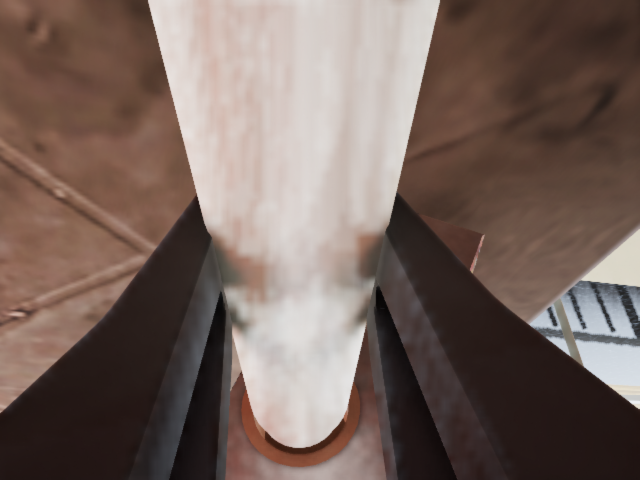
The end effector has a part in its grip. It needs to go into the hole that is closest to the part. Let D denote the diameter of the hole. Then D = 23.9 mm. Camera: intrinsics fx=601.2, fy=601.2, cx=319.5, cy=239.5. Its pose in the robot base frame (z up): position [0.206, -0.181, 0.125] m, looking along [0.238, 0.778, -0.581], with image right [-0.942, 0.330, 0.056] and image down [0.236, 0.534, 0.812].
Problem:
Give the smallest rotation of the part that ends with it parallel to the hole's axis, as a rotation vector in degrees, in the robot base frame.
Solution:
[2, -1, 3]

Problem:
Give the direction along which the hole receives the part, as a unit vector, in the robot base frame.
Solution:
[0.30, 0.96, 0.00]

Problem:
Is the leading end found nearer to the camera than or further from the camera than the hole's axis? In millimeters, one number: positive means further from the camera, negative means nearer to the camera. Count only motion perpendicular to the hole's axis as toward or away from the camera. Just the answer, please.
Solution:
-3.5

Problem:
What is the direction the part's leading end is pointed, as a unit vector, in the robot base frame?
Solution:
[0.35, 0.93, -0.04]

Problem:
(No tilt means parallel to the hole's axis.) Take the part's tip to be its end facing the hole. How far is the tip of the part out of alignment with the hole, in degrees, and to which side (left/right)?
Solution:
3.1 degrees, left

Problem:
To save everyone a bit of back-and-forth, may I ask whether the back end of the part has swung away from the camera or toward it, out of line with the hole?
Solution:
Toward

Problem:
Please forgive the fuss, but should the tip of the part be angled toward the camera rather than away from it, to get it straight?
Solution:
Yes

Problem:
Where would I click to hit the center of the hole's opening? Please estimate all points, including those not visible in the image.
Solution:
(300, 405)

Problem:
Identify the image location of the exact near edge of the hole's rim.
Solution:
(309, 453)

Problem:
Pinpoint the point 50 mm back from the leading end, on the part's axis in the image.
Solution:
(298, 314)

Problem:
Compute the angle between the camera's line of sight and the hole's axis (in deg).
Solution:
20.5°

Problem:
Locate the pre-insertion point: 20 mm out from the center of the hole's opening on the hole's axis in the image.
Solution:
(294, 374)

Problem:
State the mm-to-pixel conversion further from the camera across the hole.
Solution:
3.9

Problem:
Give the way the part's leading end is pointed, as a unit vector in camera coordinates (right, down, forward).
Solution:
[-0.03, 0.55, 0.84]

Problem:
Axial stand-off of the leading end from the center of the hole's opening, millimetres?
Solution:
8.2 mm

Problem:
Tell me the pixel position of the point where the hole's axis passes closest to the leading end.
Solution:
(298, 393)

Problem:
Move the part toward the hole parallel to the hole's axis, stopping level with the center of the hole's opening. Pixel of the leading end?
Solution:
(301, 419)

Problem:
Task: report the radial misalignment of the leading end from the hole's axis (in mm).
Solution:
3.5 mm

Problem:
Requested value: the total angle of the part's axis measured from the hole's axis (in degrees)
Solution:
4.3°
